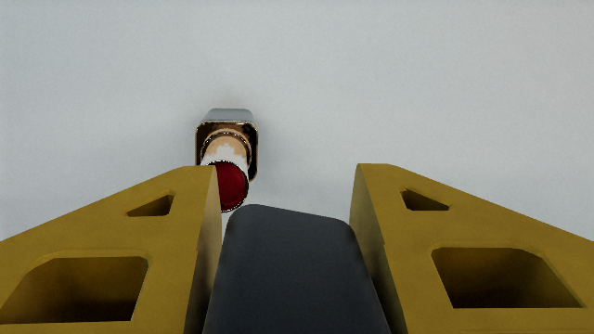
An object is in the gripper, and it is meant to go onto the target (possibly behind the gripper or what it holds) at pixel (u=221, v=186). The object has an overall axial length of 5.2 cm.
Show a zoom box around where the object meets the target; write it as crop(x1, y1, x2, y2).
crop(140, 54, 420, 334)
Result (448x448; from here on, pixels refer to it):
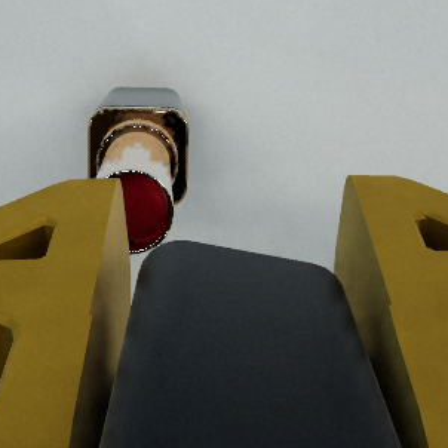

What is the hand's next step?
Tilt the object's back end 4° right and 6° up in the image, pivoting on its leading end. Move the object 8.0 mm left and 3.4 mm up in the image. Then guide it straight on.

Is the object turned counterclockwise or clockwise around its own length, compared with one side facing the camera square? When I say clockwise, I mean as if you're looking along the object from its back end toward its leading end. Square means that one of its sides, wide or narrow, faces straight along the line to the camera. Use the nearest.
Clockwise
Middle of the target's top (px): (129, 212)
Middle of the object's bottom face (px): (230, 347)
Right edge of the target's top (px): (174, 211)
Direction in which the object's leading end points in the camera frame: [-0.04, -0.27, 0.96]
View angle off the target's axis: 12°
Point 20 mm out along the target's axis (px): (122, 263)
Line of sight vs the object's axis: 26°
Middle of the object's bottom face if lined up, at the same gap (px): (115, 304)
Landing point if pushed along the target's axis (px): (206, 242)
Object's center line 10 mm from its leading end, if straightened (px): (243, 406)
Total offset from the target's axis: 8.7 mm
